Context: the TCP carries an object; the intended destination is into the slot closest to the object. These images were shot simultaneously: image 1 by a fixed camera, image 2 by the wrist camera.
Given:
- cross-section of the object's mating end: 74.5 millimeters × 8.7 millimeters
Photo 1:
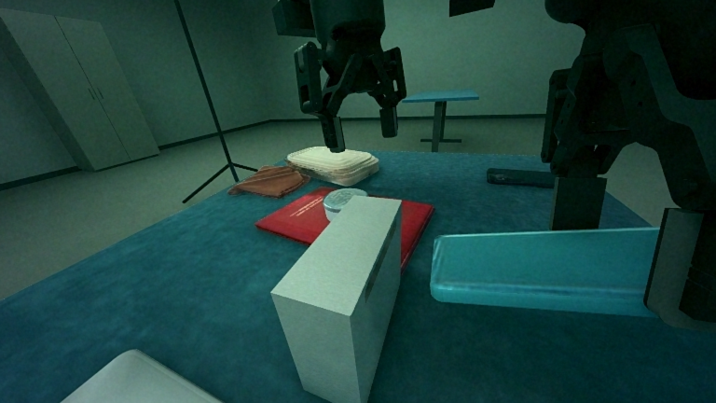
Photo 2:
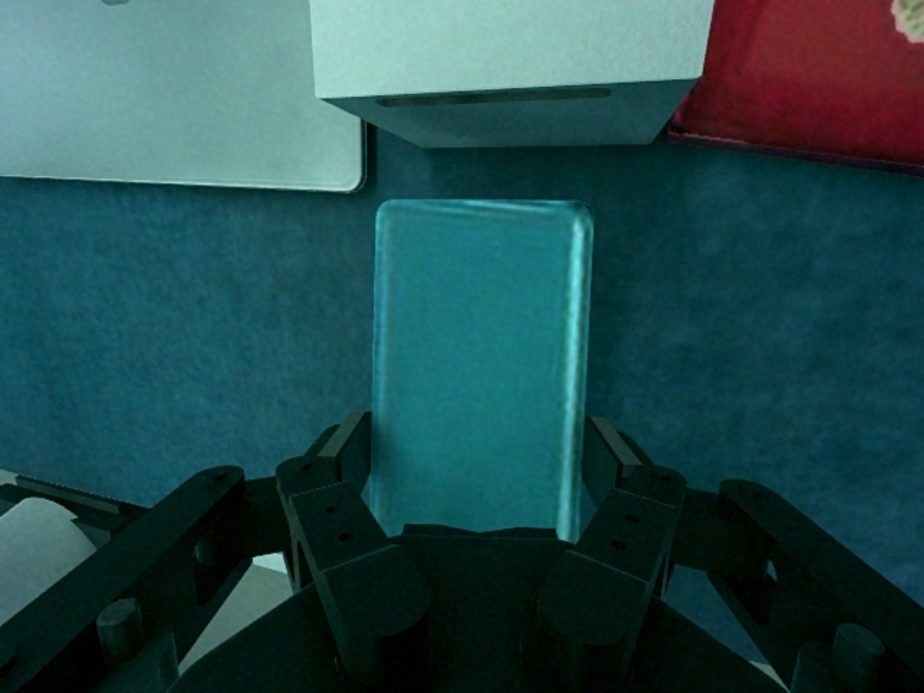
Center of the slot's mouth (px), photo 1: [383, 252]
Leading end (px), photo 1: [431, 261]
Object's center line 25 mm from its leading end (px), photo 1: [477, 260]
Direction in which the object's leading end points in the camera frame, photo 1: [-0.93, 0.11, 0.35]
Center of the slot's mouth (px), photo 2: [485, 98]
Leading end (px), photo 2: [481, 199]
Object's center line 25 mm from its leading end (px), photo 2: [481, 274]
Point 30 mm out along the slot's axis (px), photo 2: [481, 198]
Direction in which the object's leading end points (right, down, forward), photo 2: [-0.01, -1.00, -0.07]
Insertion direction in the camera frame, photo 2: [0.03, -0.96, -0.28]
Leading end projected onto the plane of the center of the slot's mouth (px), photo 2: [485, 98]
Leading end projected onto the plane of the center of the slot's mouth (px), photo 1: [383, 252]
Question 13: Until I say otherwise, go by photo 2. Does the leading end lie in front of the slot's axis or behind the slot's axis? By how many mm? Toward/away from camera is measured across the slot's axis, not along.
Behind, 0.2 mm
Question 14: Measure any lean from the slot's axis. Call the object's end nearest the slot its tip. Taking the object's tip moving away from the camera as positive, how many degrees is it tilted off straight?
12.2°
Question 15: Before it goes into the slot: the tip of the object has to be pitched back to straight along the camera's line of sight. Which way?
Toward the lens
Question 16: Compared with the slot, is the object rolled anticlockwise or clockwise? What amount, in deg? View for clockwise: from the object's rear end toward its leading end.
Clockwise, 14.7°
